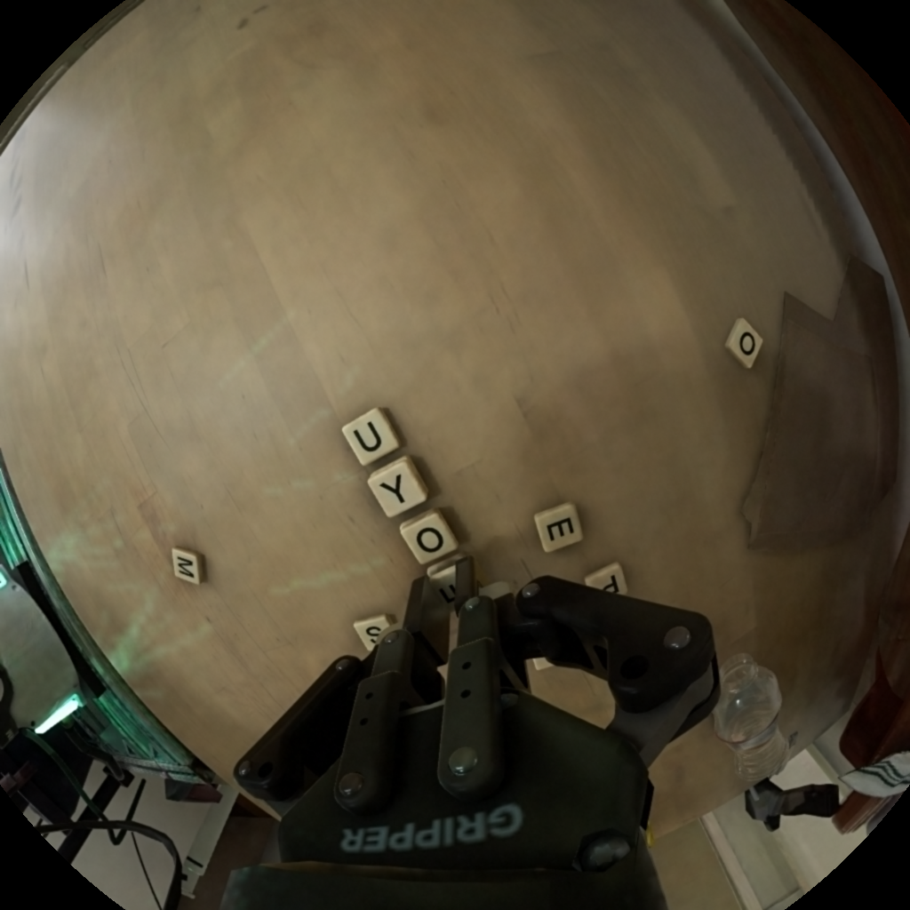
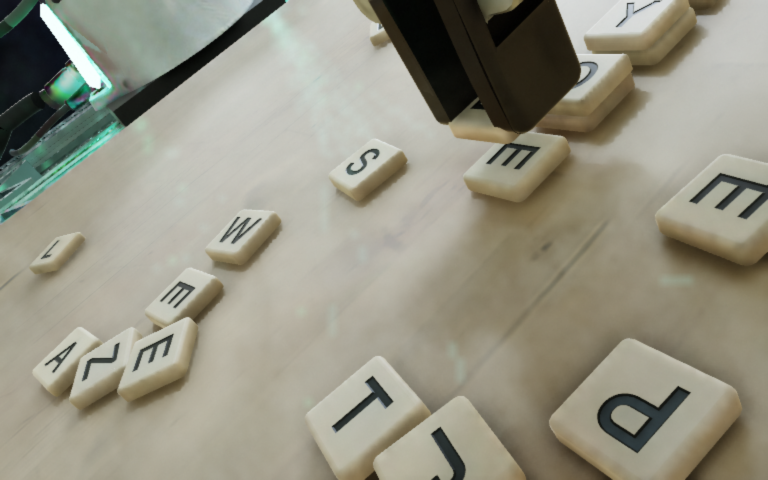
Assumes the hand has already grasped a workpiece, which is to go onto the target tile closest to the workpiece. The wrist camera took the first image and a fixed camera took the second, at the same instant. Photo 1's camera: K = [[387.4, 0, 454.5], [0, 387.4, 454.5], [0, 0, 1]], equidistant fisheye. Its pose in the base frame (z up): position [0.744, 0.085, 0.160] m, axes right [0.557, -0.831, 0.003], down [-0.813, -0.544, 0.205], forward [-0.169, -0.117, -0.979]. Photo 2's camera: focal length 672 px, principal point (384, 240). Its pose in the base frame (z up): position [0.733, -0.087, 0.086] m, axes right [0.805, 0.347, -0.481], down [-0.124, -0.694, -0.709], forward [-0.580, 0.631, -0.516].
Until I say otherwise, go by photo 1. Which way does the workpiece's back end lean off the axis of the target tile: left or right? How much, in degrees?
1° left
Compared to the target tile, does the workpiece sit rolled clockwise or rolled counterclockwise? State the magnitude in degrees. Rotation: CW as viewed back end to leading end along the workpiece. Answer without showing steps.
1° counterclockwise
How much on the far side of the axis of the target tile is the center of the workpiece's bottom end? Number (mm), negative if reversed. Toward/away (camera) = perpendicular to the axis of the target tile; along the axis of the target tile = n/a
-3.1
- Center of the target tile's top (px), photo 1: (454, 580)
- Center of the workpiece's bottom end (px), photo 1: (455, 585)
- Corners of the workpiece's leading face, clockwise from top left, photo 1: (425, 578), (464, 559), (485, 593), (447, 610)
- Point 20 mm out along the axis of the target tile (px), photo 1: (454, 604)
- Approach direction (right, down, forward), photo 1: [0.00, -0.20, 0.98]
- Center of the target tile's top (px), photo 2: (511, 156)
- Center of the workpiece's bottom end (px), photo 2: (507, 115)
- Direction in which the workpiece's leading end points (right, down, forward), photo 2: [0.48, 0.72, 0.51]
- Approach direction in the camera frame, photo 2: [0.48, 0.71, 0.52]
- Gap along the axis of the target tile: 10.2 mm
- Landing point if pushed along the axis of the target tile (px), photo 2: (524, 150)
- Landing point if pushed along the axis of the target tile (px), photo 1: (455, 574)
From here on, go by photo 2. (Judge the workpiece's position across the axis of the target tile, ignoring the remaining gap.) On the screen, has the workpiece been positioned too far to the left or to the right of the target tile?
It has been positioned too far to the right.
